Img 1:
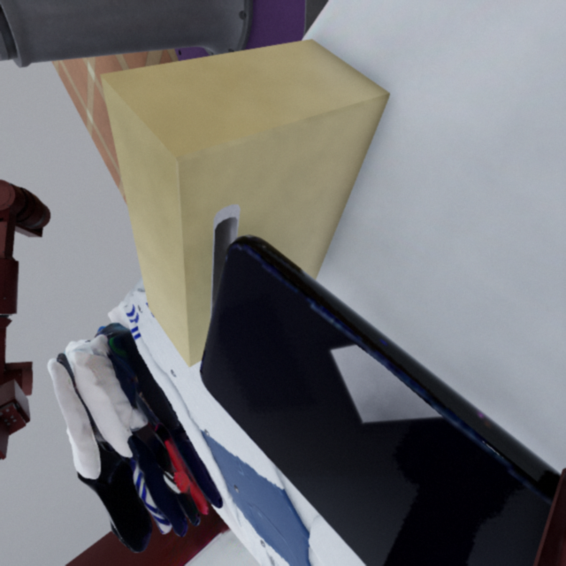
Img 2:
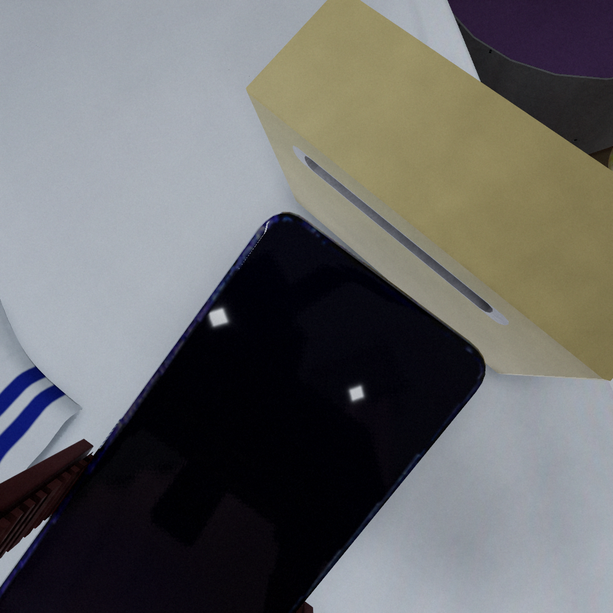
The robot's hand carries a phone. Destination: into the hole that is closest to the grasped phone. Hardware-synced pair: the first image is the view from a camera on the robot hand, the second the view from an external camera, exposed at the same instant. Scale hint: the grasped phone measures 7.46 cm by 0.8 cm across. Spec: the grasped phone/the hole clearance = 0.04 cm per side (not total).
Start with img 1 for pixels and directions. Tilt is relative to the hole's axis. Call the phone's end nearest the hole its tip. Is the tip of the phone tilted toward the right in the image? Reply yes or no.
no
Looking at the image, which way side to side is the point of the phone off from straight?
Left
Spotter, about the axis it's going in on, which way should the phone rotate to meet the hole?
Counterclockwise
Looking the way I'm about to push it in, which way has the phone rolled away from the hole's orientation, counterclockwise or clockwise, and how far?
Clockwise, 13°.
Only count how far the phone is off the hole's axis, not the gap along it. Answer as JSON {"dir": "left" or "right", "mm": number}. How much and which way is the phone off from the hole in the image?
{"dir": "left", "mm": 7.7}
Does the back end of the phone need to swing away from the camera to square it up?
Yes
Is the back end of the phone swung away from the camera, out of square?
No
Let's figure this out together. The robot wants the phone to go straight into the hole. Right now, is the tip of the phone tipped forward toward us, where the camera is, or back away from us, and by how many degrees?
Back away from us, 2 degrees.
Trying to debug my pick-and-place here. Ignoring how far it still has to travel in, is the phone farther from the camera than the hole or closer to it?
Closer
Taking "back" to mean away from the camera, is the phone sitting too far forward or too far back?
too far forward
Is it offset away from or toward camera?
Toward
